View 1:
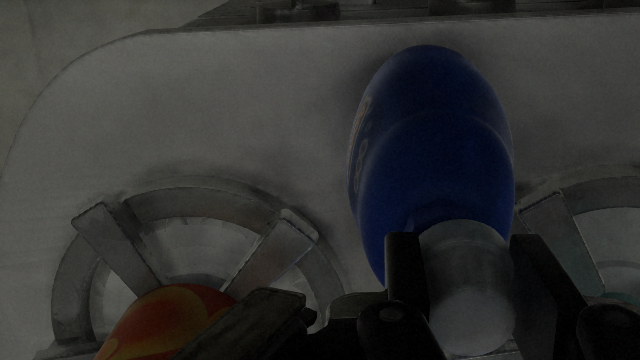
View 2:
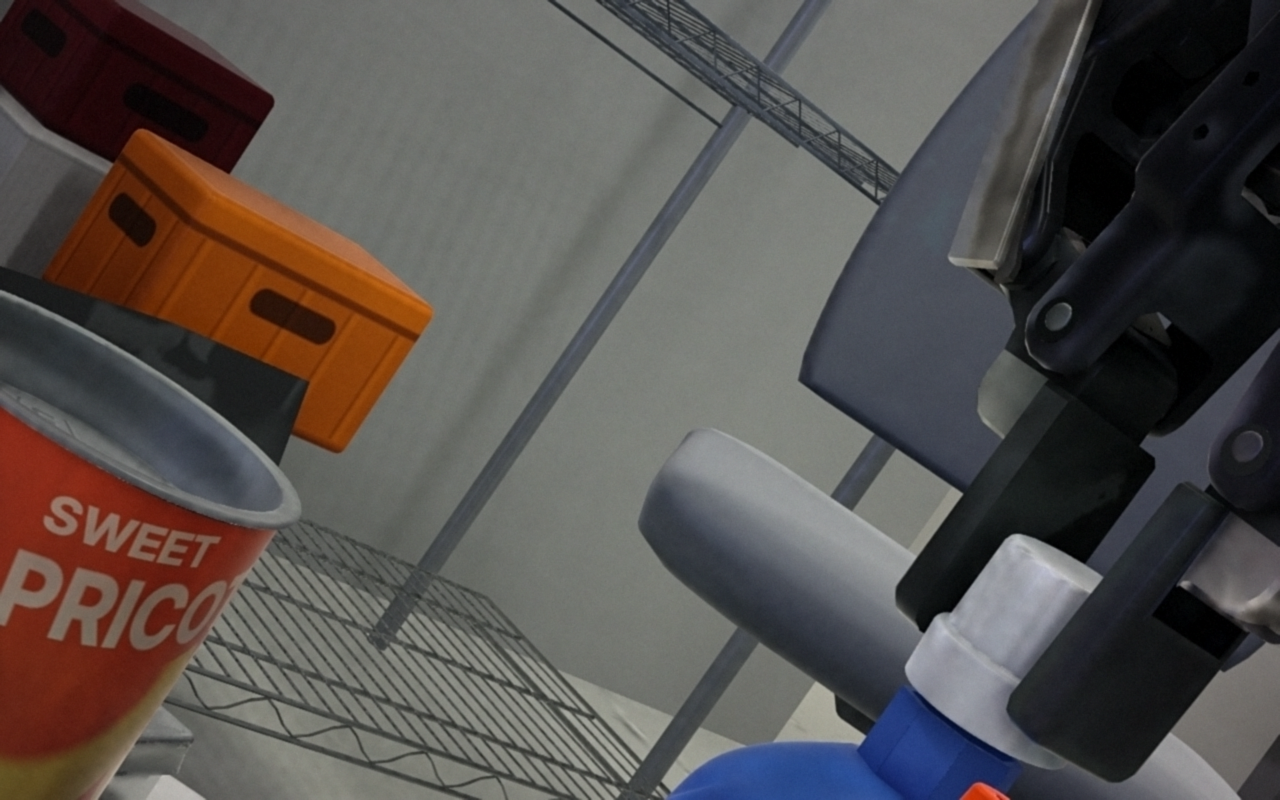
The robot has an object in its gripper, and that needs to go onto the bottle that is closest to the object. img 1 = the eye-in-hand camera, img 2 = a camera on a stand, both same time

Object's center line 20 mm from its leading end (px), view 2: [1060, 592]
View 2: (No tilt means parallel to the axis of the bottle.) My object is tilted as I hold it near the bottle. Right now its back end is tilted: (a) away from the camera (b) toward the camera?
b
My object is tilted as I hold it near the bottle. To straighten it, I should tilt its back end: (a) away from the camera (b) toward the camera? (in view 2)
a
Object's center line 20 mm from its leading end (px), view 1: [469, 313]
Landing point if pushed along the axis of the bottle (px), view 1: [456, 257]
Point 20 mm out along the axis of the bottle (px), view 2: [1048, 605]
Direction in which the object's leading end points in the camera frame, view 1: [0.04, -0.45, 0.89]
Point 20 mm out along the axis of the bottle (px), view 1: [451, 290]
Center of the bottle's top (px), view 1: [444, 251]
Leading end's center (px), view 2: [983, 717]
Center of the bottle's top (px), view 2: [963, 725]
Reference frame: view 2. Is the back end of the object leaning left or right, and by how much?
Left, 3.4°
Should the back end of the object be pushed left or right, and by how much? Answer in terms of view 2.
Right, 3.4°
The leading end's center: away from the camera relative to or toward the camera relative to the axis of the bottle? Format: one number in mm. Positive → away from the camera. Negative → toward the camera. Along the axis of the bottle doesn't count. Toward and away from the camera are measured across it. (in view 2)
-3.1
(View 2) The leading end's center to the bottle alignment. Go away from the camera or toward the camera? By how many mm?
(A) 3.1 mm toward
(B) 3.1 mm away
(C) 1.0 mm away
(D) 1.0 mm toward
B
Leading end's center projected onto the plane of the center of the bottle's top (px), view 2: [971, 734]
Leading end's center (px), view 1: [457, 262]
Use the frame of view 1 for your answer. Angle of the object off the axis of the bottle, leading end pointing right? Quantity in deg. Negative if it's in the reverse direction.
0.0
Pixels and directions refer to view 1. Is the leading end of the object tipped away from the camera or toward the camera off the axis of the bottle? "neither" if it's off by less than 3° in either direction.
Toward
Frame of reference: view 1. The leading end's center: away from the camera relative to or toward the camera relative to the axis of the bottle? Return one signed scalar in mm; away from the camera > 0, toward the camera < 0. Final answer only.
2.2
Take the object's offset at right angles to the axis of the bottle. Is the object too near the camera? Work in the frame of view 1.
No
